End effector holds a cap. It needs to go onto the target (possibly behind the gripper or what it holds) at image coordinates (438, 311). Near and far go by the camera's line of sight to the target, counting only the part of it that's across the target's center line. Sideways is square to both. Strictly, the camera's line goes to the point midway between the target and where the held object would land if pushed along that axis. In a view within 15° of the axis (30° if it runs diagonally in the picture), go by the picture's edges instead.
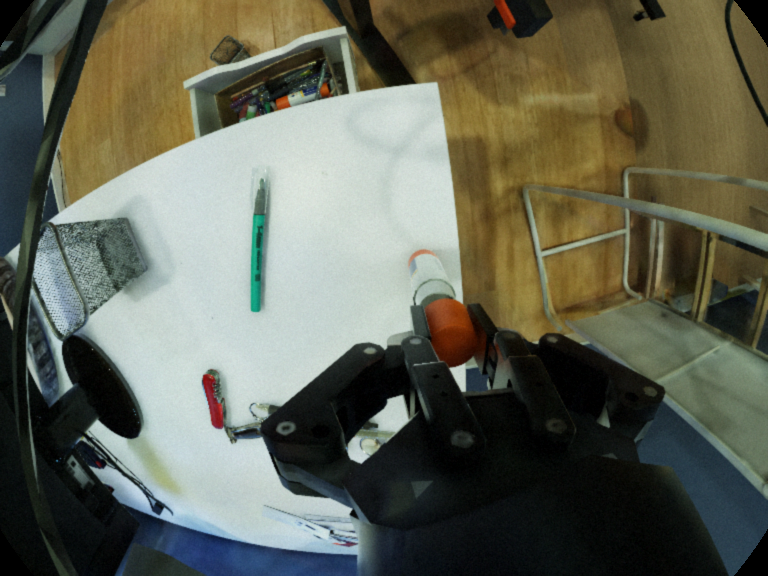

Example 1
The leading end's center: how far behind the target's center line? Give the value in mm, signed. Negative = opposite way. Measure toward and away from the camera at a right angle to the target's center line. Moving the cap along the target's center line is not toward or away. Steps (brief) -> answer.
Leading end at (444, 319), target at (438, 311)
Gap along the axis ≈ 6.7 mm
Pushed straight on, it lands at (442, 314)
Its miss has a component of 3.8 px away from the viewer
Scale that way ≈ 1.57 px/mm
Offset = 3.8 / 1.57 = 2.4 mm
Answer: 2.4
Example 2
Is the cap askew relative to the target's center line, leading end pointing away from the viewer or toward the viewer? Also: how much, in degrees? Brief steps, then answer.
If it were straight, the cap would be seen about 28° from end-on
It's seen about 35° from end-on
Its tail end leans 35 - 28 = 7° away from the viewer, so its leading end points toward the viewer
Answer: 7 deg toward
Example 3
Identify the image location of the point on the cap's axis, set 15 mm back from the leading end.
(448, 336)
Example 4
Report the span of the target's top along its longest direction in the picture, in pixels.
42
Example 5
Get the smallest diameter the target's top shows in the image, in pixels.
37
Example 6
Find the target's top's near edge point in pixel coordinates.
(432, 293)
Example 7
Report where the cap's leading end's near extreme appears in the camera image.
(437, 299)
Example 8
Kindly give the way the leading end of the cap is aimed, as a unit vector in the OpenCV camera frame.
[0.01, -0.47, 0.88]
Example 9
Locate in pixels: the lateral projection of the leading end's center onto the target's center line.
(440, 316)
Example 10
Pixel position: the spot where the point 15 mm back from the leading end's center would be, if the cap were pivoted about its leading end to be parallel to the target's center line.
(448, 332)
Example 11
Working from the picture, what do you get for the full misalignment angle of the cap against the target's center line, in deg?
8
